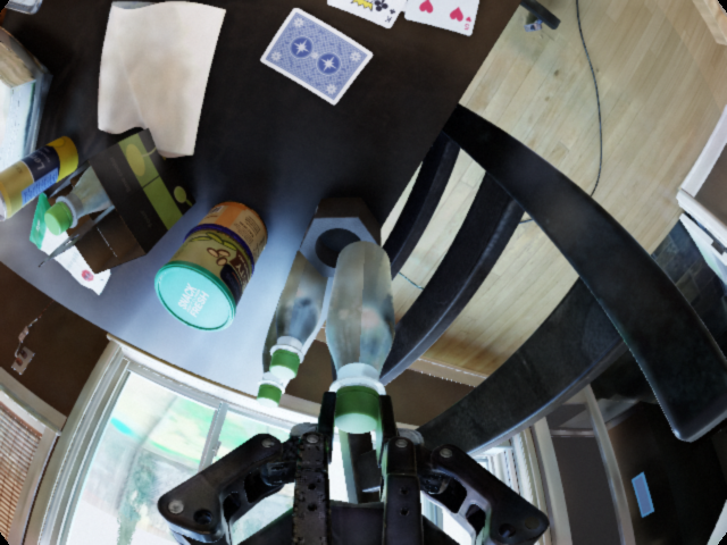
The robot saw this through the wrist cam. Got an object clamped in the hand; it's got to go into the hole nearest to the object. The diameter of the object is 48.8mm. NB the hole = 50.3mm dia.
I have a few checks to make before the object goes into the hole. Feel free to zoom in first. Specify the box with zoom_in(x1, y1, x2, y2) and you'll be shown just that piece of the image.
zoom_in(190, 170, 490, 470)
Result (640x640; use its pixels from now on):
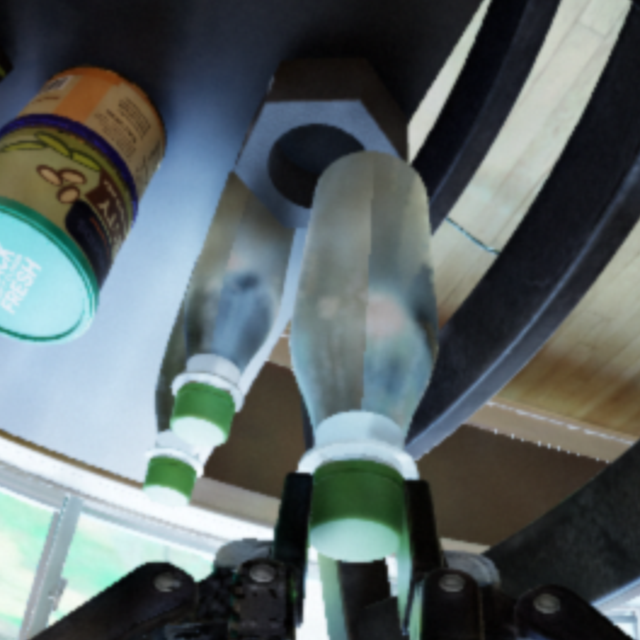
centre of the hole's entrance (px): (319, 169)
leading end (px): (370, 201)
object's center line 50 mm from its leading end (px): (367, 270)
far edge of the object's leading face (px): (363, 247)
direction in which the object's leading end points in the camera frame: [0.02, -0.53, 0.85]
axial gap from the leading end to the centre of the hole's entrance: 31.7 mm
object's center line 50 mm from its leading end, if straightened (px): (365, 281)
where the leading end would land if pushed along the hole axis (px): (373, 161)
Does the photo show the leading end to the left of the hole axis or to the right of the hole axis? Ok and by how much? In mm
right, 25.0 mm
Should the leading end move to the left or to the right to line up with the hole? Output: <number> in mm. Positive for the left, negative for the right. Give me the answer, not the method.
25.0
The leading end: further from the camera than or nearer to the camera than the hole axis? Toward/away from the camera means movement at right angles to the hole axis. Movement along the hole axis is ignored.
nearer
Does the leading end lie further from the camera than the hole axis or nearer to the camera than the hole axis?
nearer
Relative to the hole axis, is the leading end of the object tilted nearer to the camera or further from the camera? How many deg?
further, 6°
